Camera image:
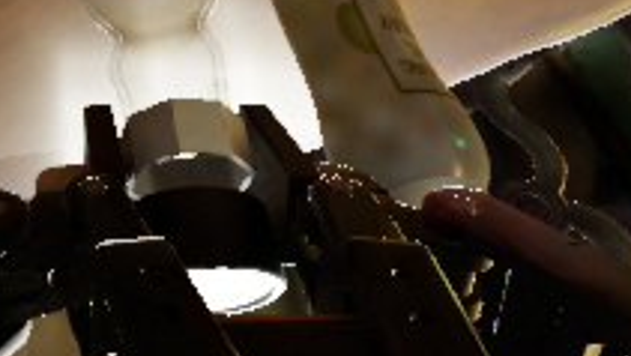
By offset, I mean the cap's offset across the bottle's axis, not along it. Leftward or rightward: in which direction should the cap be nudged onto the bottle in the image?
Rightward
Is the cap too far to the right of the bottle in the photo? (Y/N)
N
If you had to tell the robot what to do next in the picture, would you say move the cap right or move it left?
I'd say move it right.
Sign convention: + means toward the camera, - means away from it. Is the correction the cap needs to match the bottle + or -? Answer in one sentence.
The correction is +.
